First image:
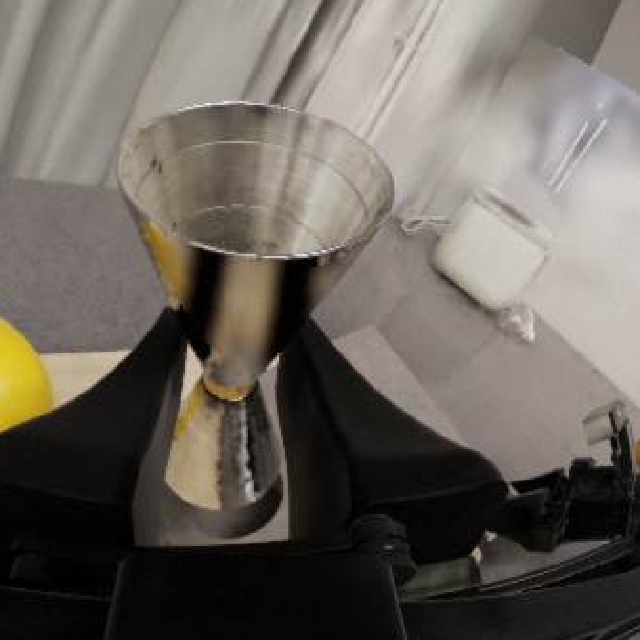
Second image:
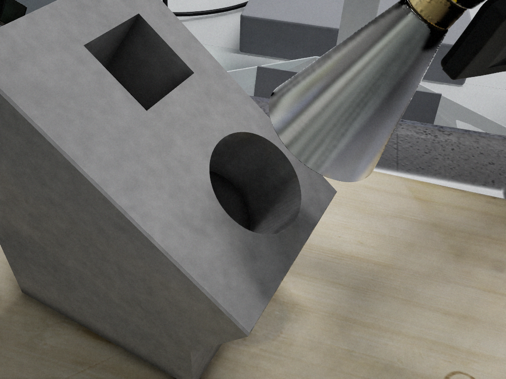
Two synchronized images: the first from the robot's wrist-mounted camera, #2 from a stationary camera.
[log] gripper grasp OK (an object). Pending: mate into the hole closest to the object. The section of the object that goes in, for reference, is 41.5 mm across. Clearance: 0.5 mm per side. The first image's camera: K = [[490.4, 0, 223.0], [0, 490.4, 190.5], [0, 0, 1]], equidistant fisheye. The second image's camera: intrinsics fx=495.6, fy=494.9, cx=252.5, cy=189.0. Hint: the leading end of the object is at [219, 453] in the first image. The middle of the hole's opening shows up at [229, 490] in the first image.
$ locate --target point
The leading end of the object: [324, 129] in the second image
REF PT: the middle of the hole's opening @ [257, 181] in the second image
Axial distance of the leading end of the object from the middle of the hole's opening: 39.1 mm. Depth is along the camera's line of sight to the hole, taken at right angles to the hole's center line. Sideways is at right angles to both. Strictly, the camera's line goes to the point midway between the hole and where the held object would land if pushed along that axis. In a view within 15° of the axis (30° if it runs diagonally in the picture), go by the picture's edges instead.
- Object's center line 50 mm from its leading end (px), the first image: [230, 374]
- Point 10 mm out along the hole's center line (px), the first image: [226, 481]
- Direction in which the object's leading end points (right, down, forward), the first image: [-0.06, 0.81, 0.58]
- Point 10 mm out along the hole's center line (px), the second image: [273, 171]
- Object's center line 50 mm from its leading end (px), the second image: [433, 6]
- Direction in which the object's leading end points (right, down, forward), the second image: [-0.46, 0.54, 0.70]
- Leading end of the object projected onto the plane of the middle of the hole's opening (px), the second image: [256, 176]
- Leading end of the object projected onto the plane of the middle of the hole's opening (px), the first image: [234, 491]

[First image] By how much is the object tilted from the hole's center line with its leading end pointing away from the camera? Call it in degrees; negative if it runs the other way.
5

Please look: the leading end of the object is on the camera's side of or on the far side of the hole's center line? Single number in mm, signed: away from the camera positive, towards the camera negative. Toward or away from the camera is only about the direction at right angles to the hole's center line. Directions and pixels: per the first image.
-1.4

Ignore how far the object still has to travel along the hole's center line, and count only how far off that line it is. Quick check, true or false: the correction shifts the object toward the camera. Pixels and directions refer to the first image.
False

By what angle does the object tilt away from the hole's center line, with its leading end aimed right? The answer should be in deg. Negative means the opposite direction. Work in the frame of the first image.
-11

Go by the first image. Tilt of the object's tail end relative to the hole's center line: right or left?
Right

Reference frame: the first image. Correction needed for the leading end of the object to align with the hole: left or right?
Left

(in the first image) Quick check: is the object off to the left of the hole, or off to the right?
It's off to the right.

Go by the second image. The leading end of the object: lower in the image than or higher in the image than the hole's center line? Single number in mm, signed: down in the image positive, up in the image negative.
-1.9

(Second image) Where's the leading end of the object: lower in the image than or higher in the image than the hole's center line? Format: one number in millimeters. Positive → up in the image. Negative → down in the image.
1.9
